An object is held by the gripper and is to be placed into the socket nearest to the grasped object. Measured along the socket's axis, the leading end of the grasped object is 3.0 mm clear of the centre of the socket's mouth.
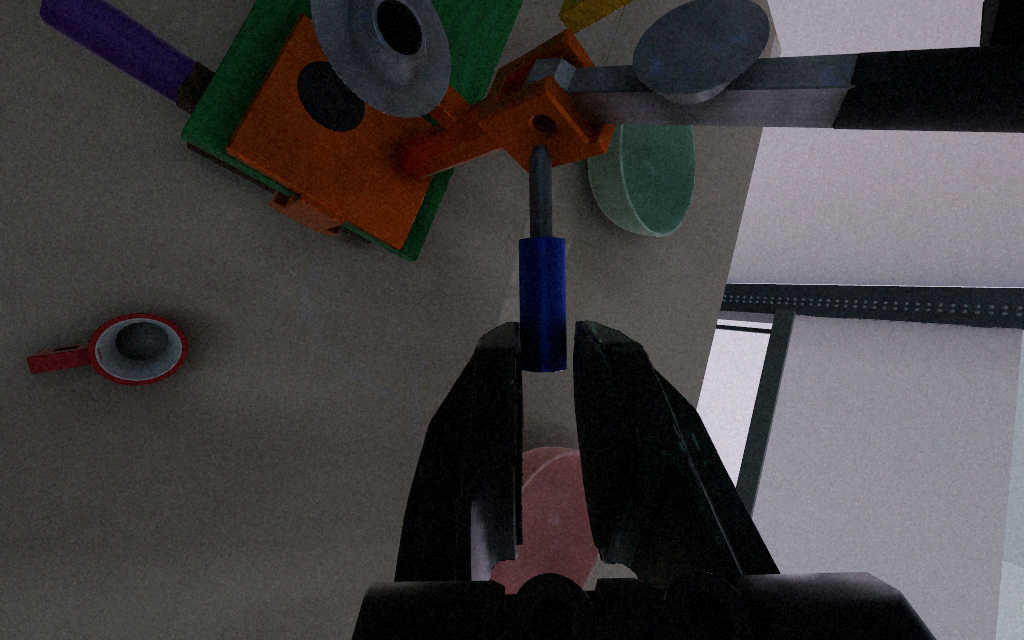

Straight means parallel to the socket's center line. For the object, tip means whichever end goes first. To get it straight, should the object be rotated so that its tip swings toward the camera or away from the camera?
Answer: Away from the camera
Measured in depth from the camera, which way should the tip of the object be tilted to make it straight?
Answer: Away from the camera
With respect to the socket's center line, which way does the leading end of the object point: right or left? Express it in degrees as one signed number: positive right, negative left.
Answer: -22
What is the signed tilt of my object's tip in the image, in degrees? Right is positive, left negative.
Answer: -22°
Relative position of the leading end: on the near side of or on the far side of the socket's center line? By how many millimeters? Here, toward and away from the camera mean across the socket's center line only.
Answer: 4 mm to the far side
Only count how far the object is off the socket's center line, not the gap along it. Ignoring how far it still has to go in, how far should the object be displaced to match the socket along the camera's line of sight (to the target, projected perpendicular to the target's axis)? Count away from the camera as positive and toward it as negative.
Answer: -4 mm
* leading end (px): [540, 146]
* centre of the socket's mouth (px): [543, 126]
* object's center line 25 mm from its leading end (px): [541, 242]
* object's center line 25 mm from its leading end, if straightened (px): [507, 231]
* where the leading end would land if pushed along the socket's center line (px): [543, 136]
